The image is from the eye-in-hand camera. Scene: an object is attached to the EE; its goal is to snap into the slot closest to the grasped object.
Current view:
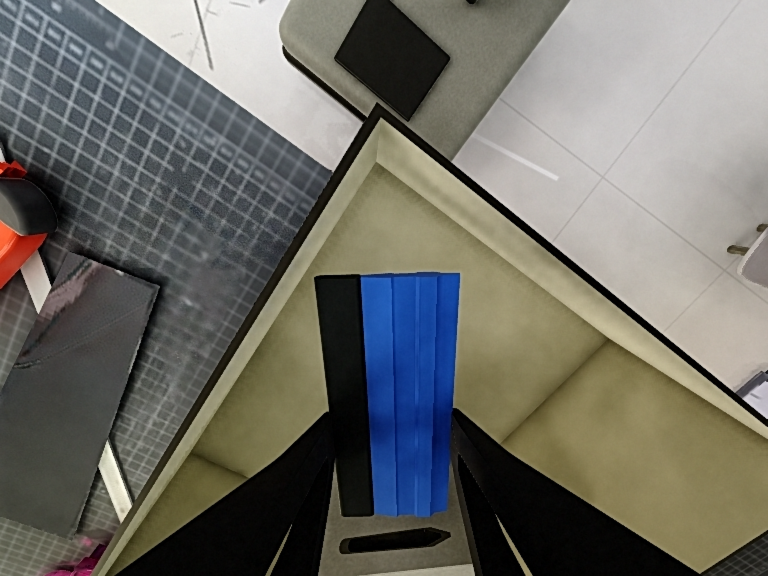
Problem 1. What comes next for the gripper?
Tilt the object's back end 8° to the left, pivoting on its leading end. Shift the object 2.6 mm to the left and 9.2 mm further from the camera. Then push it straight in.
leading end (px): (393, 510)
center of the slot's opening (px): (394, 540)
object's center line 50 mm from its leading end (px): (390, 408)
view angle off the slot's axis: 31°
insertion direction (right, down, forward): [0.17, 0.93, 0.32]
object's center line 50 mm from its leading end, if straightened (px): (370, 410)
